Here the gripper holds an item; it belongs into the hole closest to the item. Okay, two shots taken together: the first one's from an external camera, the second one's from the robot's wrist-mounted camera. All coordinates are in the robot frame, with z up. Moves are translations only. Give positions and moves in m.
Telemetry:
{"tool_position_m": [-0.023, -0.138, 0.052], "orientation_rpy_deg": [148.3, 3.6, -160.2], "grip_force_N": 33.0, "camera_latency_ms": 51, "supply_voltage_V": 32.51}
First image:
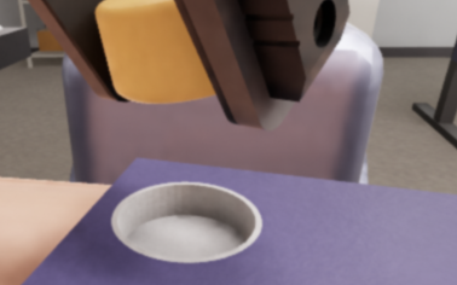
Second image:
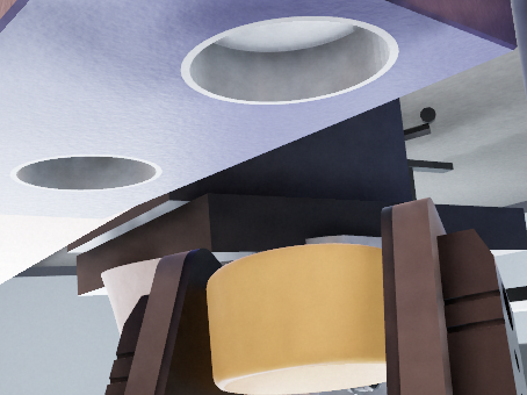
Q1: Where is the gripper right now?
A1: [-0.023, -0.138, 0.052]

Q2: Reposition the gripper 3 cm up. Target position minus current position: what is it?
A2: [0.000, 0.000, 0.030]

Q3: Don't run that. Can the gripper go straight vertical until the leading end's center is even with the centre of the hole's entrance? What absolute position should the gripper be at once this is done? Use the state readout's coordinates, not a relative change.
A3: [-0.023, -0.138, 0.018]
